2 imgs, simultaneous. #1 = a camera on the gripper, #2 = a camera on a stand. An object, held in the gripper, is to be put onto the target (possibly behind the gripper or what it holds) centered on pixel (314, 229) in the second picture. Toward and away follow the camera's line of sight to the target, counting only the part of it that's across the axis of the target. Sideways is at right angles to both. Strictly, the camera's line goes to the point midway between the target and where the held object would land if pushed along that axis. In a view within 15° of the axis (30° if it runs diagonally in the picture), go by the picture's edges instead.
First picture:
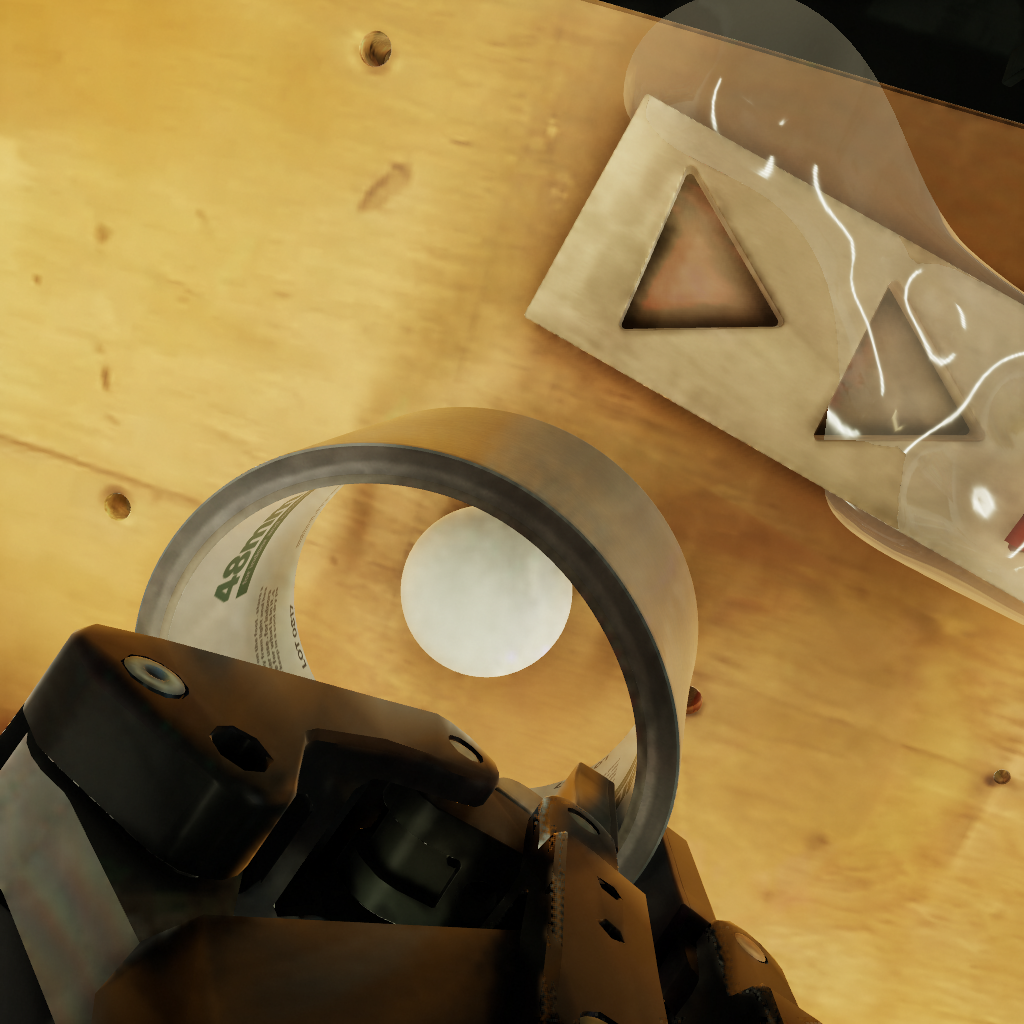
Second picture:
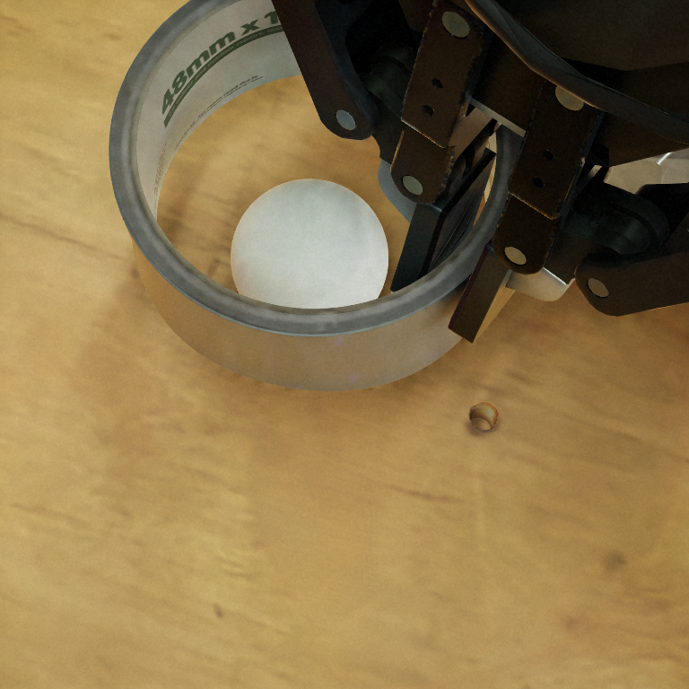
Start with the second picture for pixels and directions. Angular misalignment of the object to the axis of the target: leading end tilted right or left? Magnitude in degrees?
right, 6 degrees

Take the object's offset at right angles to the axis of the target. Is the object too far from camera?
Yes

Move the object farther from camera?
No

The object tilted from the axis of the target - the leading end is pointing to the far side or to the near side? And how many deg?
far side, 2 degrees

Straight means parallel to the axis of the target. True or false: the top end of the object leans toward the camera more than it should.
True
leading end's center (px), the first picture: (470, 617)
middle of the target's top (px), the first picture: (470, 615)
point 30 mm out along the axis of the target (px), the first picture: (439, 666)
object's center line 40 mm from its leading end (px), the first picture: (401, 694)
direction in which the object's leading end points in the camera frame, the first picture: [0.25, -0.21, 0.94]
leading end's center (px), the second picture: (321, 215)
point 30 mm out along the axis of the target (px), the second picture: (323, 182)
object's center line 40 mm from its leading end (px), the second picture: (315, 151)
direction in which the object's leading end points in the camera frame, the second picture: [0.02, 0.30, 0.95]
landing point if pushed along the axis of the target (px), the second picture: (319, 224)
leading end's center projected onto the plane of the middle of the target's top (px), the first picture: (476, 609)

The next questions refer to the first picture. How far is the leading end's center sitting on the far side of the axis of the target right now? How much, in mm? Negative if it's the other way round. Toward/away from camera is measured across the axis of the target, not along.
-2

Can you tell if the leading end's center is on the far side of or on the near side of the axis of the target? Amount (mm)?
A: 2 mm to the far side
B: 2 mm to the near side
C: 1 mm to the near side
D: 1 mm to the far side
B
